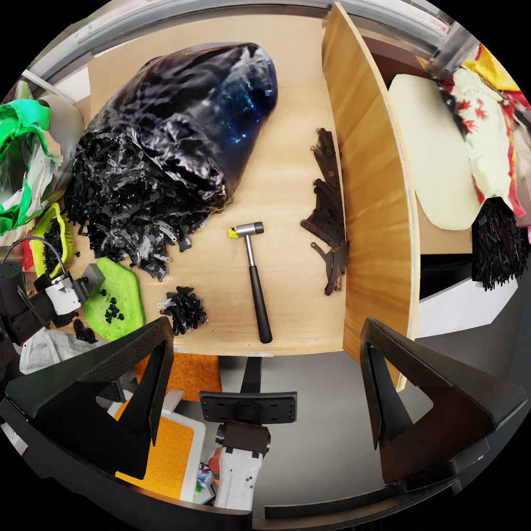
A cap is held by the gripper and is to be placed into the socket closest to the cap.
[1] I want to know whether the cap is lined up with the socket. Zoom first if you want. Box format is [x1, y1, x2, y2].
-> [30, 230, 130, 330]
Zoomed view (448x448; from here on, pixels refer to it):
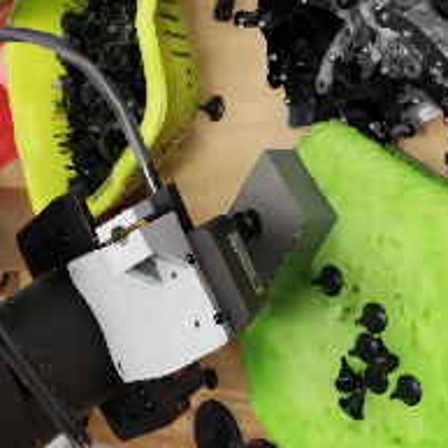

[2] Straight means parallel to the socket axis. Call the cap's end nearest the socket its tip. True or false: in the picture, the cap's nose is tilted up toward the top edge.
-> True

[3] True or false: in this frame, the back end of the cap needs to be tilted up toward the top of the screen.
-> True

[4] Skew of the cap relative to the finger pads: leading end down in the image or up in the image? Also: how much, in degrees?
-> Unclear from this view: somewhere between 12° up and 35° down. I'd look again from closer, or from another side.

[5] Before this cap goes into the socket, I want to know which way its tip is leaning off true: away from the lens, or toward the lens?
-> Away from the lens

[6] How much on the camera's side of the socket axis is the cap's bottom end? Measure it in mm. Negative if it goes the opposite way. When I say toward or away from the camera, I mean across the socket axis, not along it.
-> 0

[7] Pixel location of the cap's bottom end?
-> [244, 226]

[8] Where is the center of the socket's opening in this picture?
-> [251, 225]

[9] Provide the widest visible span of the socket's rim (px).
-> 36 px

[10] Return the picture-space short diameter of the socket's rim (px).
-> 21 px

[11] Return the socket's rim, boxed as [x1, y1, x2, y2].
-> [241, 208, 261, 243]

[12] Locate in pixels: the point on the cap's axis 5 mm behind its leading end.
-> [239, 229]

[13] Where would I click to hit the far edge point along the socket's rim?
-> [241, 226]

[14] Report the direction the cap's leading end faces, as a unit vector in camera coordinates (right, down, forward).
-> [-0.21, -0.22, 0.95]

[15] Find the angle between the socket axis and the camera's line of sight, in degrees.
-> 49°

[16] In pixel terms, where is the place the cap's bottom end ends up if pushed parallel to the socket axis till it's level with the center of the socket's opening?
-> [251, 225]
